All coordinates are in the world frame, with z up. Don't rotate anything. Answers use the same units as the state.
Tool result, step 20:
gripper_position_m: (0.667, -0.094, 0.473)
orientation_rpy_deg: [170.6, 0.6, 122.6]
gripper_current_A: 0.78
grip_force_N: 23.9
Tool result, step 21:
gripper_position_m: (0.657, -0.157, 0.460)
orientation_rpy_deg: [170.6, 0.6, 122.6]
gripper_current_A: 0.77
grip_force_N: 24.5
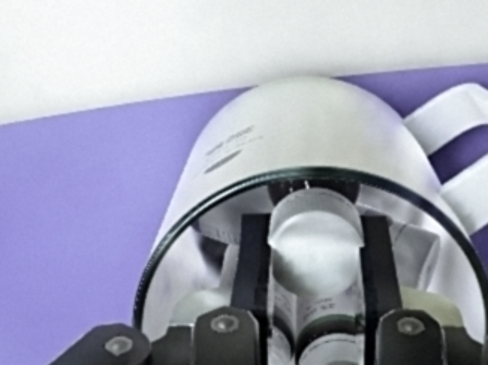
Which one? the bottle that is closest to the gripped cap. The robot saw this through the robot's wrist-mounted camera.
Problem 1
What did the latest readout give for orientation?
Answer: [170.6, 0.6, 122.6]
